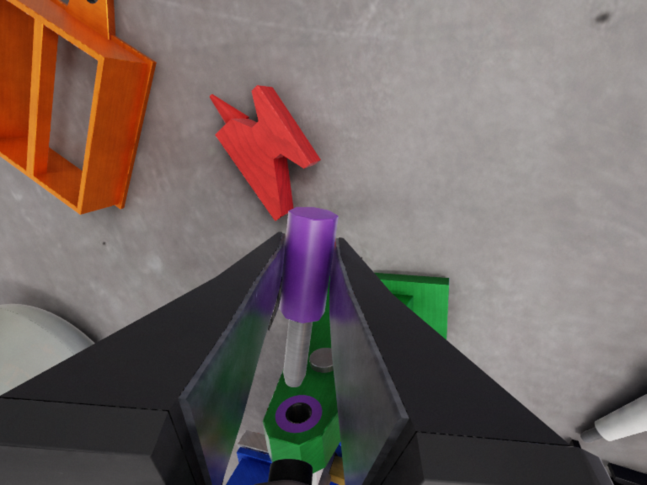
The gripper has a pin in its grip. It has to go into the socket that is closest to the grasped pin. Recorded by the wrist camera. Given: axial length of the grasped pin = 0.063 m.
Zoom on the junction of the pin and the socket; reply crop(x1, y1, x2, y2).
crop(220, 290, 370, 440)
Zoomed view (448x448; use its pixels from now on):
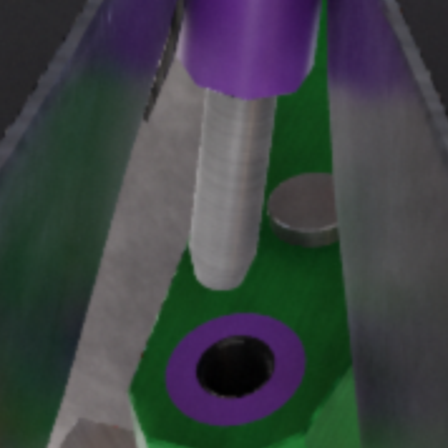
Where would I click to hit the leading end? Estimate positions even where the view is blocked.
(219, 274)
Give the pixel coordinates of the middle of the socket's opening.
(235, 366)
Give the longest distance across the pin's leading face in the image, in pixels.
55 px
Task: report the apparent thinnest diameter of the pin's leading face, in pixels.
39 px
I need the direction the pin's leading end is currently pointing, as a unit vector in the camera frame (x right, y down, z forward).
[-0.13, 0.94, 0.32]
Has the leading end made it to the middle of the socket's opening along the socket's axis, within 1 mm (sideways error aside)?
no
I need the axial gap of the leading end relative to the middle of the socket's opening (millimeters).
17.0 mm
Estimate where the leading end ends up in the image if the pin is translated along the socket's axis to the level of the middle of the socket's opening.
(236, 384)
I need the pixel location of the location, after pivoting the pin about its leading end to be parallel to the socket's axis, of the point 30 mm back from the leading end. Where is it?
(186, 55)
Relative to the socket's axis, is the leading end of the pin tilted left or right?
left
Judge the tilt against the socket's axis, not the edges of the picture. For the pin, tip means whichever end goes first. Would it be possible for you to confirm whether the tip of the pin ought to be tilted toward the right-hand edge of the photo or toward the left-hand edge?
It ought to be tilted toward the right-hand edge.
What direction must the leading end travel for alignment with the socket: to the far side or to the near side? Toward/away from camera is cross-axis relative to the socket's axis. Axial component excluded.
far side
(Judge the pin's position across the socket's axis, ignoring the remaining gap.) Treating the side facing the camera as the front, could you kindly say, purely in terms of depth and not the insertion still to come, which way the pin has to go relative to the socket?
Toward the back
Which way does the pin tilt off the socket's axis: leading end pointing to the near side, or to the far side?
far side
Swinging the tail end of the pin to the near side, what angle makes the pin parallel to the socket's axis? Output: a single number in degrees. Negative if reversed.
-3
